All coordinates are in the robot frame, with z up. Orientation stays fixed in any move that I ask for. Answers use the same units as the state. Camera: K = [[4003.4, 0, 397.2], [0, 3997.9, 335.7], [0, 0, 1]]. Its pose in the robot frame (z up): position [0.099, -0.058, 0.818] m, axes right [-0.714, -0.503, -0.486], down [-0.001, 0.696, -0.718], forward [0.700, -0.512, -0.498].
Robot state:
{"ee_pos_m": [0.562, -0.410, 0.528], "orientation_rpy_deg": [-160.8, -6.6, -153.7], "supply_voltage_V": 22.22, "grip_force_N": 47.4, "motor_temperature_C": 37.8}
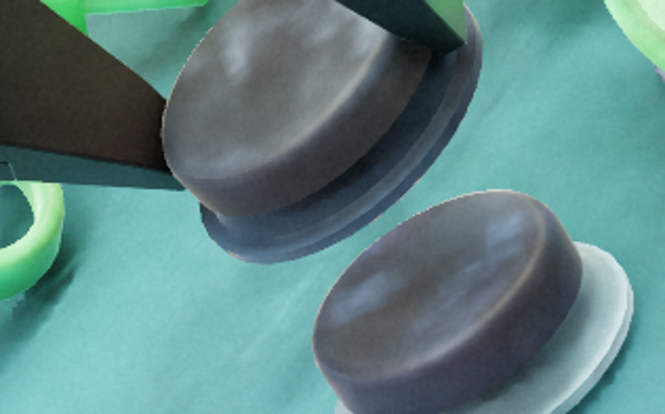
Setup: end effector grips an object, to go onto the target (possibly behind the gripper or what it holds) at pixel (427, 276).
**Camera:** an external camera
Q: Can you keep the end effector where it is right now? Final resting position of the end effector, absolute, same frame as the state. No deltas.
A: [0.562, -0.410, 0.528]

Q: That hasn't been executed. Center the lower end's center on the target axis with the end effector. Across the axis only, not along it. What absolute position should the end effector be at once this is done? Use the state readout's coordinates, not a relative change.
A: [0.560, -0.406, 0.528]
